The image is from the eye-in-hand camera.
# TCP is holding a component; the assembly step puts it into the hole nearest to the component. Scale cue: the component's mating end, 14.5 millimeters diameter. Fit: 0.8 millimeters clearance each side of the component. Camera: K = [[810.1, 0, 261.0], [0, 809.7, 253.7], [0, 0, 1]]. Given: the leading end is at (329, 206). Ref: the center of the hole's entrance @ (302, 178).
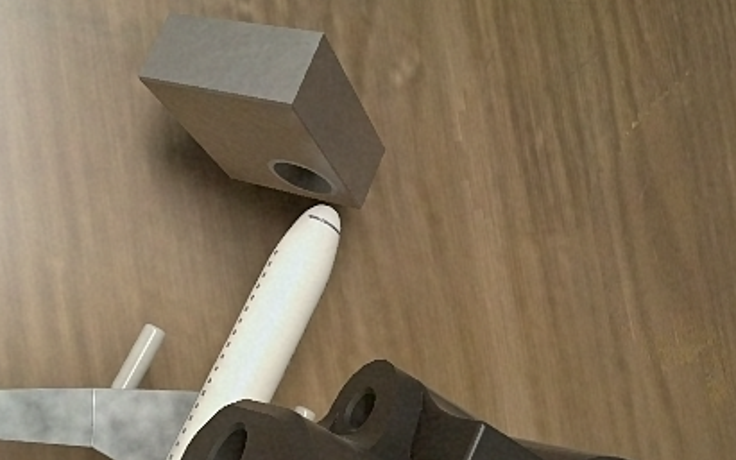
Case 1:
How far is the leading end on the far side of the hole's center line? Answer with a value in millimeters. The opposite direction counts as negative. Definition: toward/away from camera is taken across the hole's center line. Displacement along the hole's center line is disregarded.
1.6
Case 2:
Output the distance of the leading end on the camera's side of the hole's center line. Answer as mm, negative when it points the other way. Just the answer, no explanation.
-1.6
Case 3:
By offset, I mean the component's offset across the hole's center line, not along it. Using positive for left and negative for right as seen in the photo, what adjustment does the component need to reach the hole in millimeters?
+9.2 mm
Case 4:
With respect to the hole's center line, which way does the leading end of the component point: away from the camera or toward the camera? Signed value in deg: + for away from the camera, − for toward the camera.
5
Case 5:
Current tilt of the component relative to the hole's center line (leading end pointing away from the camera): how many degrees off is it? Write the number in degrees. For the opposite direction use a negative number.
5
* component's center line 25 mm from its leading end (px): (288, 292)
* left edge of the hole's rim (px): (273, 166)
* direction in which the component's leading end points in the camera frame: [0.43, -0.85, 0.29]
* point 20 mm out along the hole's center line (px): (271, 249)
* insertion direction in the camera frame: [0.39, -0.90, 0.21]
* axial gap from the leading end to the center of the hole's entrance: 3.6 mm
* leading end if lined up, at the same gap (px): (297, 190)
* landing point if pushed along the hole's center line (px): (334, 194)
